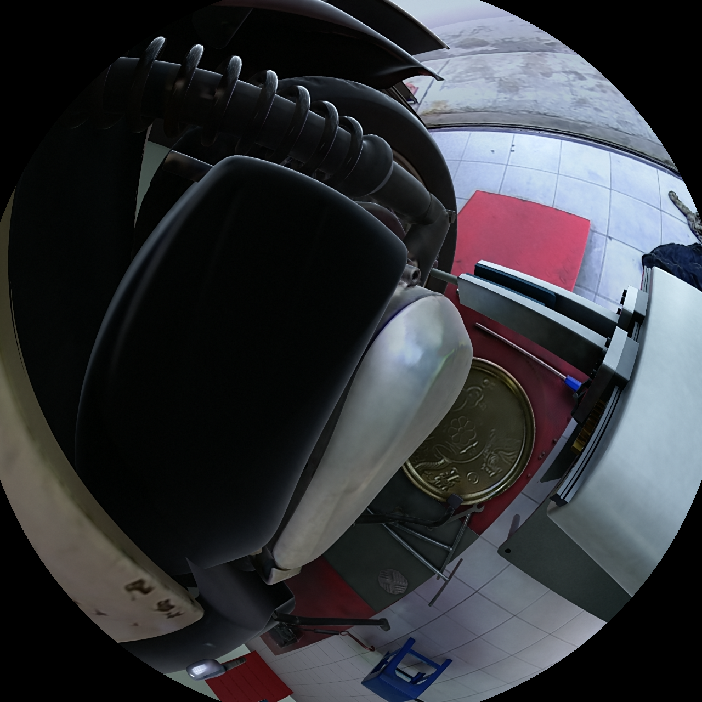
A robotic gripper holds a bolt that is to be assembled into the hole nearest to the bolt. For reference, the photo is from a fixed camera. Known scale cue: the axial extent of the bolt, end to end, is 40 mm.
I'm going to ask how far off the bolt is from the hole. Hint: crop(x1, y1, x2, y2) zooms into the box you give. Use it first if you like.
crop(400, 210, 500, 310)
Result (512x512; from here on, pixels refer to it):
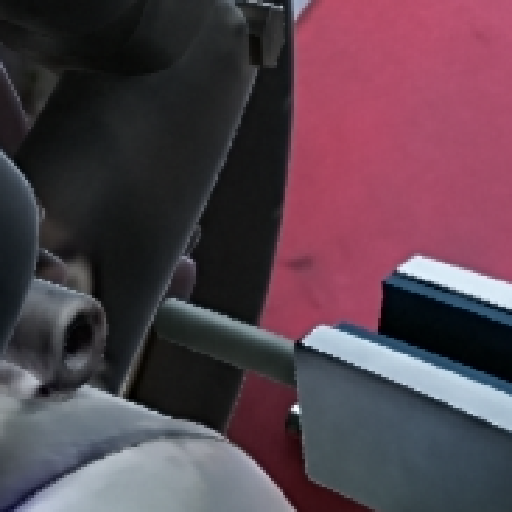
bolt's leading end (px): (165, 318)
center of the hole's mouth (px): (79, 346)
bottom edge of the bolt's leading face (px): (159, 337)
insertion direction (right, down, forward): [-0.64, -0.45, 0.62]
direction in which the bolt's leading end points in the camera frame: [-0.49, -0.46, 0.74]
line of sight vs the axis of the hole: 57°
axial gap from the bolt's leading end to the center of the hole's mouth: 10.9 mm
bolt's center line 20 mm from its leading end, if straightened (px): (286, 362)
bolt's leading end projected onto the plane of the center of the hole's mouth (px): (105, 296)
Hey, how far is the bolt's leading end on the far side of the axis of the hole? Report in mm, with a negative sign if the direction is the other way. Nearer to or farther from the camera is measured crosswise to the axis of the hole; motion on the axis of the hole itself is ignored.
2.4
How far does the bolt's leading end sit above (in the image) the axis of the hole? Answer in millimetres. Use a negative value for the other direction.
8.2
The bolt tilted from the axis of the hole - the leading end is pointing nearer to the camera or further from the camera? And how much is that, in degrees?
further, 11°
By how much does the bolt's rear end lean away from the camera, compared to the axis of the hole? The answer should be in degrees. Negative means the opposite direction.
-11
